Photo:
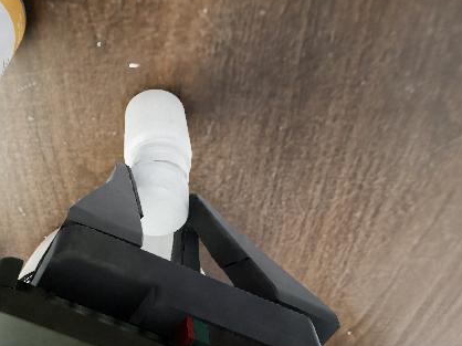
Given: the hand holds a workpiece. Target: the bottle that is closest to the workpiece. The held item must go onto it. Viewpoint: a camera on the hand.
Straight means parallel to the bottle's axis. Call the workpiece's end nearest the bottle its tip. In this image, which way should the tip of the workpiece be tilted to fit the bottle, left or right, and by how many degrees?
Left, 5 degrees

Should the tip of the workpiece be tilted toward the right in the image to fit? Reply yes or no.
no

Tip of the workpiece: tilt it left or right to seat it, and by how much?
Left by 5°

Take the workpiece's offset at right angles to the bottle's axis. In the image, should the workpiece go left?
No

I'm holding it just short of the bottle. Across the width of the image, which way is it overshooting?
To the left.
